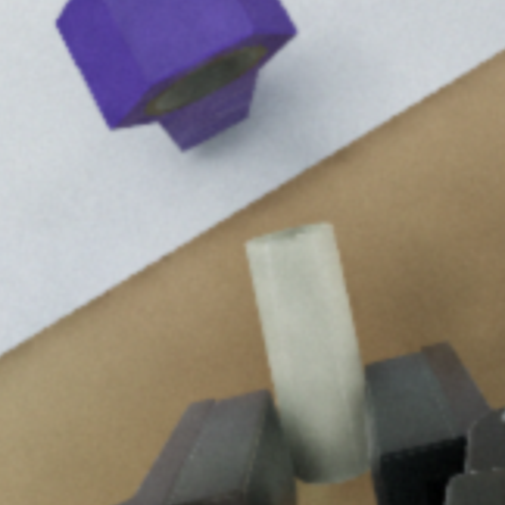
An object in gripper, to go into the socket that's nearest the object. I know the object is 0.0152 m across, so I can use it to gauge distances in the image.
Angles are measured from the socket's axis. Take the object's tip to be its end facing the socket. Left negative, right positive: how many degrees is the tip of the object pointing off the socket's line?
16.8°
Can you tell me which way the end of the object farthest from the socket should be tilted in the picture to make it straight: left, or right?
Right
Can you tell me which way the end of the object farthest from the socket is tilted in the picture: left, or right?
Left
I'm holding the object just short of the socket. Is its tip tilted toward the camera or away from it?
Toward the camera.
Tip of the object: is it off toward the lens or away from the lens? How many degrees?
Toward the lens, 6.4°
